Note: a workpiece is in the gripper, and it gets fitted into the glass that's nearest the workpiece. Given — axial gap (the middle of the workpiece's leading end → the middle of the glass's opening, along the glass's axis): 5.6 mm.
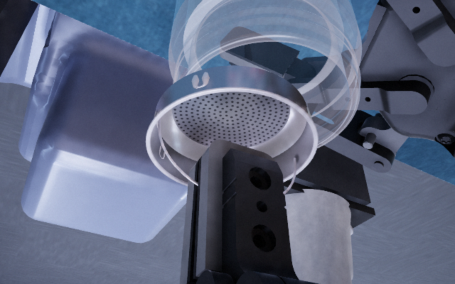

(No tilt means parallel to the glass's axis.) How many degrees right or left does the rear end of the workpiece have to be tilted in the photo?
2° left.

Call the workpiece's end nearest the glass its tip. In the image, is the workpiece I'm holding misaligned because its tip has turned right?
No

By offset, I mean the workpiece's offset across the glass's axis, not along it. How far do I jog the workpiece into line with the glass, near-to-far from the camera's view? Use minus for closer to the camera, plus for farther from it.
+4.6 mm
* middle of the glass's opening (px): (266, 109)
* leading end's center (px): (231, 113)
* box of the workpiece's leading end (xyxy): [165, 63, 297, 152]
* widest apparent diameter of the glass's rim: 167 px
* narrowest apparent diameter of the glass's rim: 113 px
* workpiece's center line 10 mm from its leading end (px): (231, 137)
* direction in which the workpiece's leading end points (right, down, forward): [-0.01, -0.79, 0.62]
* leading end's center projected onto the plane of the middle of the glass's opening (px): (231, 100)
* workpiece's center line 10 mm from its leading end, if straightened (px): (230, 137)
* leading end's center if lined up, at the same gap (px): (266, 121)
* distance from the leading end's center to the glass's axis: 12.3 mm
